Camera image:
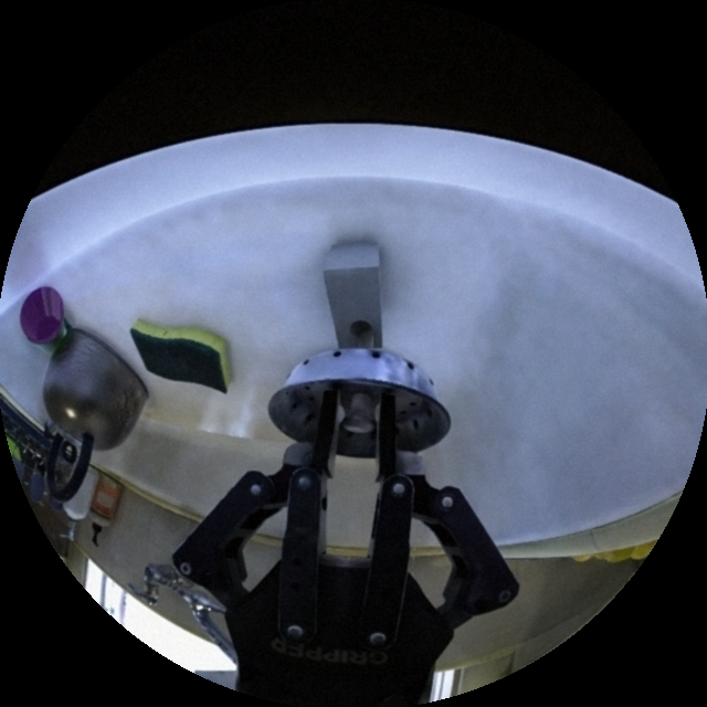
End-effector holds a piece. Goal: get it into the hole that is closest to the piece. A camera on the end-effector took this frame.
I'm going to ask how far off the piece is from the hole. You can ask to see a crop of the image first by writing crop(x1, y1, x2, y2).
crop(300, 280, 420, 400)
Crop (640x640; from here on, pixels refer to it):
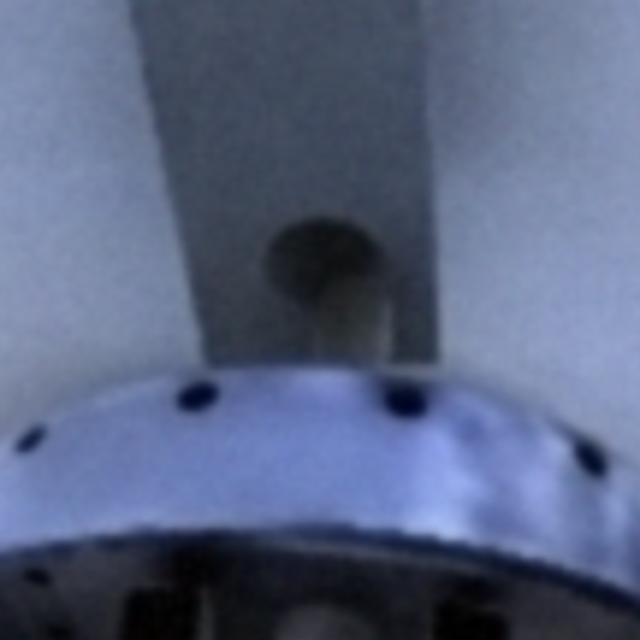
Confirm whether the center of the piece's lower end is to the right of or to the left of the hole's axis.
Right
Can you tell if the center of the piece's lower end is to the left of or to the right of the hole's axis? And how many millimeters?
3.7 mm right
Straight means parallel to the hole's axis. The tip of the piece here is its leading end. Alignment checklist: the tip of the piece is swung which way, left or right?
right
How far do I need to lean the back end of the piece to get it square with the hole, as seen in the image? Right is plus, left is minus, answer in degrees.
2°
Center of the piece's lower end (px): x=356, y=294
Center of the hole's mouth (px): x=324, y=265
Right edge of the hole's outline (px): x=385, y=268
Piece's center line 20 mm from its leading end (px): x=344, y=430
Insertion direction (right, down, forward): [0.07, -0.73, 0.68]
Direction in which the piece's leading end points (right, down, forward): [0.10, -0.75, 0.66]
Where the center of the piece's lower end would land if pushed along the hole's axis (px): x=357, y=280
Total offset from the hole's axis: 4.3 mm
